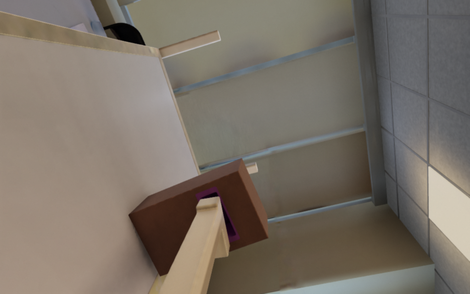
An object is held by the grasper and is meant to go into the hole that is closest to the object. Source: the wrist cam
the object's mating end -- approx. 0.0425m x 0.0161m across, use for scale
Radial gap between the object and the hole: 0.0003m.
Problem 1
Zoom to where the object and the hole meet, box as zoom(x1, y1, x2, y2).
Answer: zoom(150, 104, 340, 294)
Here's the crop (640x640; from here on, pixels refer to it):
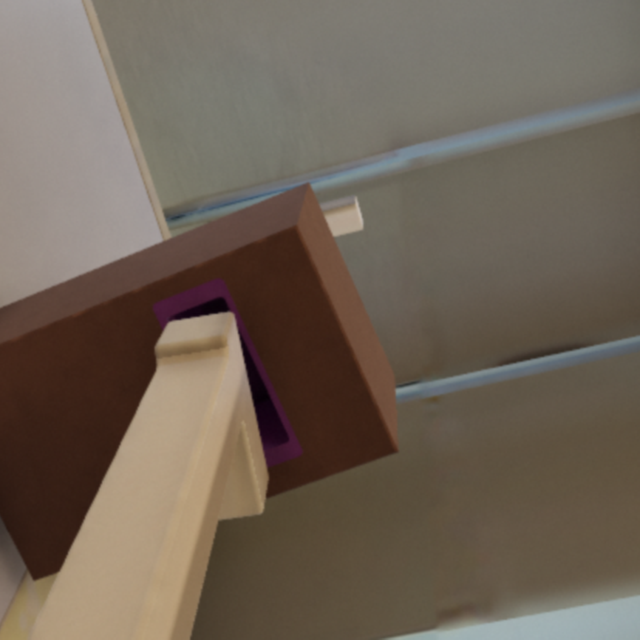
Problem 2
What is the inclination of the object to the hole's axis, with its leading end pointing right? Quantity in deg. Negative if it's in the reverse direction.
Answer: -1
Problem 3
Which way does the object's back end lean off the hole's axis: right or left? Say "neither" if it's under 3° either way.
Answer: neither
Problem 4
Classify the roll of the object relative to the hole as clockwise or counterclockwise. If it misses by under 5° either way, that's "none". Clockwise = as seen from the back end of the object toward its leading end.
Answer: clockwise
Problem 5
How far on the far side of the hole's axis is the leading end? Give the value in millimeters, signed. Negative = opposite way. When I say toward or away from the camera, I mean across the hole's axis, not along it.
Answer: -6.6
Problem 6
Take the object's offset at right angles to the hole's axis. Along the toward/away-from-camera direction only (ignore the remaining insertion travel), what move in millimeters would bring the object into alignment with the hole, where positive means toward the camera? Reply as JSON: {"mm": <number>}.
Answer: {"mm": -6.6}
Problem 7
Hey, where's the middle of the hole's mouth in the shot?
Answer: [228, 380]
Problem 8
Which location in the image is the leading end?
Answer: [218, 399]
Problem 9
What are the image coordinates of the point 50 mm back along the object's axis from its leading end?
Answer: [181, 522]
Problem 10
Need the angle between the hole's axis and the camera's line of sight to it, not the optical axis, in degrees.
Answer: 26°
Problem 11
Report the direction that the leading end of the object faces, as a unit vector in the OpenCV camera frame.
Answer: [0.07, -0.19, 0.98]
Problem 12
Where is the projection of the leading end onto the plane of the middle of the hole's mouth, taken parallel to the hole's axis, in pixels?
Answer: [233, 357]
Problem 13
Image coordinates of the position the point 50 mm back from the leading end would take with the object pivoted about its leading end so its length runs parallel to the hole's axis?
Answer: [176, 523]
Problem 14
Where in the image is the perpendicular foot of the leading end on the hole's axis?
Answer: [212, 425]
